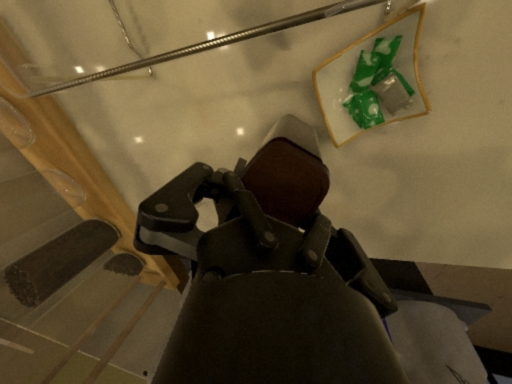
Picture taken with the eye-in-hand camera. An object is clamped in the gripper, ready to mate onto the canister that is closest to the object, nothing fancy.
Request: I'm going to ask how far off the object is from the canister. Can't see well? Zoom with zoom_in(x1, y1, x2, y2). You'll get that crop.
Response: zoom_in(150, 70, 350, 270)
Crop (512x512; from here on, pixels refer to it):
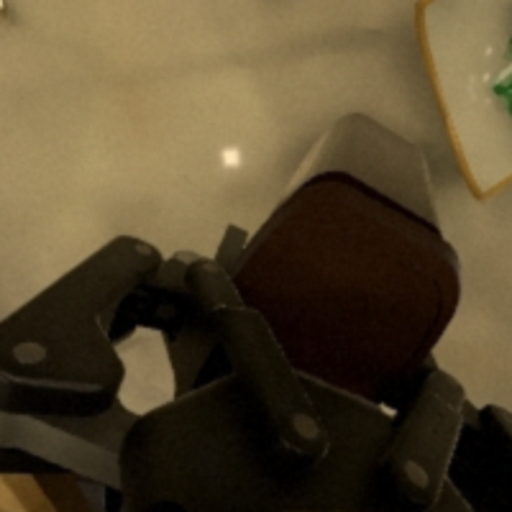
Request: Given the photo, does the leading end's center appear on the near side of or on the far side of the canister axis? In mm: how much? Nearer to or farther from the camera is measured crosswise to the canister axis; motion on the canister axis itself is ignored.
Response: far side, 1 mm
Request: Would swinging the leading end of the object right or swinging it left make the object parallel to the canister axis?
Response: right
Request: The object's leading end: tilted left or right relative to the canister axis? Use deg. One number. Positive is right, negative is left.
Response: -6
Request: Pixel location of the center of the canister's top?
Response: (319,297)
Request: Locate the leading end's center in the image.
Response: (313,326)
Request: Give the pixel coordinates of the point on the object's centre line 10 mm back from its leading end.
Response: (311,345)
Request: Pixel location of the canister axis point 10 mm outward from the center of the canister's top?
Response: (315,312)
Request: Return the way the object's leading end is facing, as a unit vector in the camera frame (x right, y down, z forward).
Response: [0.12, -0.59, 0.80]
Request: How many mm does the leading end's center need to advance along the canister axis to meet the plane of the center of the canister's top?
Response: 18 mm
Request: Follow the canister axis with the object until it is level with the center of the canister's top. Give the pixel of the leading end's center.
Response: (320,299)
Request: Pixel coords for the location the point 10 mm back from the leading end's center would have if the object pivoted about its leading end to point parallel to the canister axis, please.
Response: (308,344)
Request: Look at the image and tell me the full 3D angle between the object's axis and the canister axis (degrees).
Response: 6 degrees
